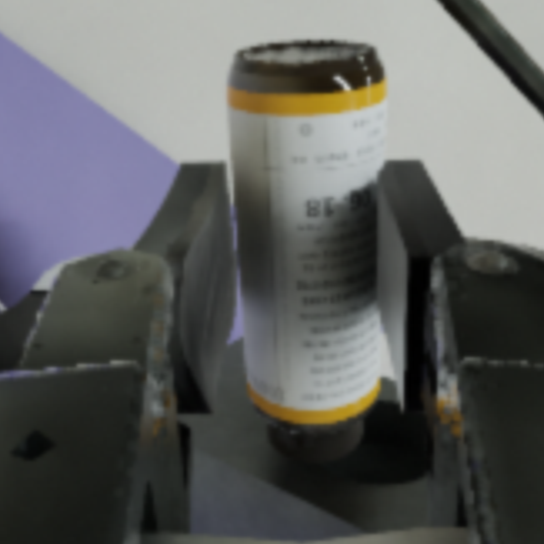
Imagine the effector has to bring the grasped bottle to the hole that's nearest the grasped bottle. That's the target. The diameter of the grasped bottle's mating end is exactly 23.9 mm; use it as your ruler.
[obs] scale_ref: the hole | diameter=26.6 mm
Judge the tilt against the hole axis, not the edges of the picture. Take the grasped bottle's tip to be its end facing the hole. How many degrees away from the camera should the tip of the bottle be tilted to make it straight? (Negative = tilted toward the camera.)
-5°
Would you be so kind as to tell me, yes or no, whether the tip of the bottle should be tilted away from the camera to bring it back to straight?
No
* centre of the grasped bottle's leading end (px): (314, 428)
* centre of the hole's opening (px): (377, 438)
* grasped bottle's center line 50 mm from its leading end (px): (308, 178)
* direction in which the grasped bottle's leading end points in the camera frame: [0.04, 0.91, 0.41]
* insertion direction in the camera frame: [0.04, 0.94, 0.33]
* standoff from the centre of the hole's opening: 3.0 mm
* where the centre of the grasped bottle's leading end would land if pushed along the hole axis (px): (314, 442)
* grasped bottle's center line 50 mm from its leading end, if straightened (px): (306, 171)
